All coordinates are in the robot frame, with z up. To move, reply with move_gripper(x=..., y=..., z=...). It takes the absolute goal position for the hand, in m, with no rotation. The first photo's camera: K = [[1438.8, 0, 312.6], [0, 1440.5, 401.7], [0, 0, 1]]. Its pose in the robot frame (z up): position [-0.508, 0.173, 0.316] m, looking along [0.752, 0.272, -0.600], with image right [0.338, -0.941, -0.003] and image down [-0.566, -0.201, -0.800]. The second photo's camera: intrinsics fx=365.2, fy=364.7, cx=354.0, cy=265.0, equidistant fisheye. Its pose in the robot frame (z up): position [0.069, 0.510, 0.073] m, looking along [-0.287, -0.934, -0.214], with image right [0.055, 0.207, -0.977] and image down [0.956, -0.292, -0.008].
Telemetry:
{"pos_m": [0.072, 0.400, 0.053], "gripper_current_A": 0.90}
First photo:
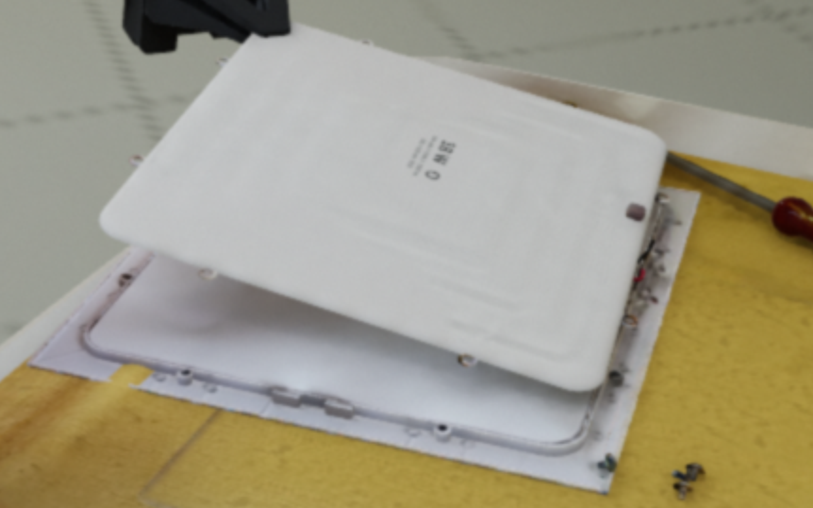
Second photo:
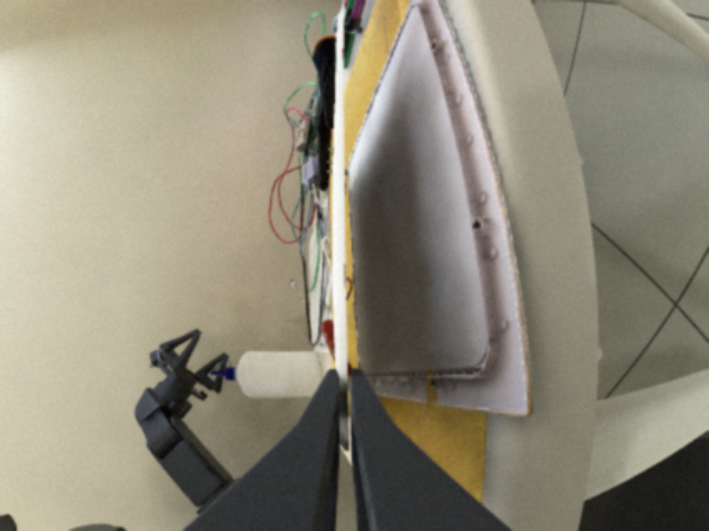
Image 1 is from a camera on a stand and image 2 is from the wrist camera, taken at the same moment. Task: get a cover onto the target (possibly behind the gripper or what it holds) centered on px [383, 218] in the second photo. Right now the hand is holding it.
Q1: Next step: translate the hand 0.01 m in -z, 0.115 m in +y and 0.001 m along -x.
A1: move_gripper(x=0.071, y=0.515, z=0.043)
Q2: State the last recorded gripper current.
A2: 0.90 A
